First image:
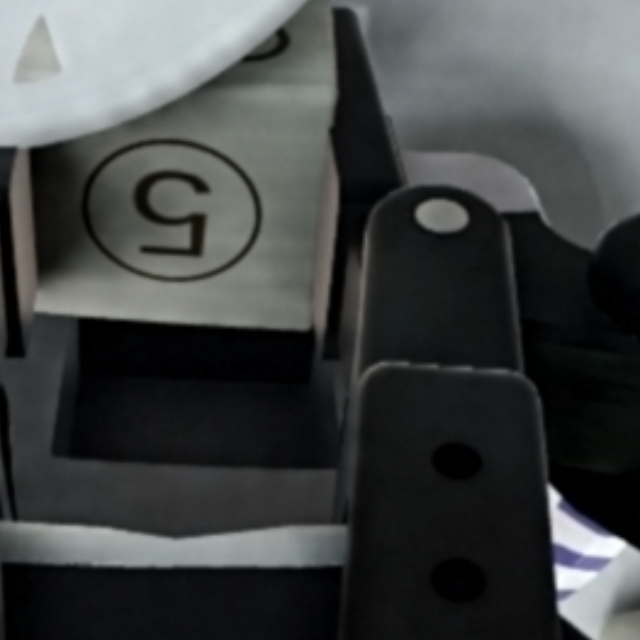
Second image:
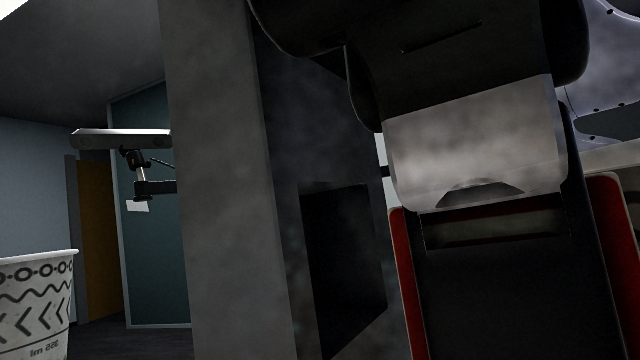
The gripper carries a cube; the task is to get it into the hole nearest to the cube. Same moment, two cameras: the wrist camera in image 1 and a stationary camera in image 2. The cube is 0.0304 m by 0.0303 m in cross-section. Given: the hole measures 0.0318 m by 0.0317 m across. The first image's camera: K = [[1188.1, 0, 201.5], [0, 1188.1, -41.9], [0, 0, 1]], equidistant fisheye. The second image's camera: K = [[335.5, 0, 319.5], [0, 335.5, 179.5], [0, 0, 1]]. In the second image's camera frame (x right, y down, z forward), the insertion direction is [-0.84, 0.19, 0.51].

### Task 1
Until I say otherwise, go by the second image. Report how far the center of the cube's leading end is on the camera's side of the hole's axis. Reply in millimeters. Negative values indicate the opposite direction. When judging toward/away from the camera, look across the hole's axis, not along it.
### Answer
-4.2
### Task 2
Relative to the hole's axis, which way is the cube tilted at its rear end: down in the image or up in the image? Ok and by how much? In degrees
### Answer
Up, 1°
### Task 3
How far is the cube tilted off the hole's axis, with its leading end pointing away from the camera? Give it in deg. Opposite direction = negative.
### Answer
-1
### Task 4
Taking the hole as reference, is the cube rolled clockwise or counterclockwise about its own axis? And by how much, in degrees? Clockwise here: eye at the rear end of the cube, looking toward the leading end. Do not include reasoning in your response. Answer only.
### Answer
Clockwise, 3°
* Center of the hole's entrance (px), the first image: (198, 366)
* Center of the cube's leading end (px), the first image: (180, 237)
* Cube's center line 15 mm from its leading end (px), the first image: (183, 130)
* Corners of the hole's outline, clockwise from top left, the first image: (77, 273), (323, 285), (342, 469), (49, 457)
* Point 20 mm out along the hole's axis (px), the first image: (207, 235)
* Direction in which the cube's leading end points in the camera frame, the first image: [-0.03, 0.90, 0.43]
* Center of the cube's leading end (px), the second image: (423, 283)
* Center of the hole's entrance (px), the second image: (349, 254)
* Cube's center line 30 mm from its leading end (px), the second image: (617, 274)
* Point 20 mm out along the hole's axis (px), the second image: (446, 246)
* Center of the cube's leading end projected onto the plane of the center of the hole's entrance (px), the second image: (361, 285)
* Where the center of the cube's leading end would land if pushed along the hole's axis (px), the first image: (176, 324)
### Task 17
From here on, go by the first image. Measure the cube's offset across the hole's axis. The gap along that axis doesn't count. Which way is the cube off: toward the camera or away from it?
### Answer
Away from the camera, 7.2 mm.
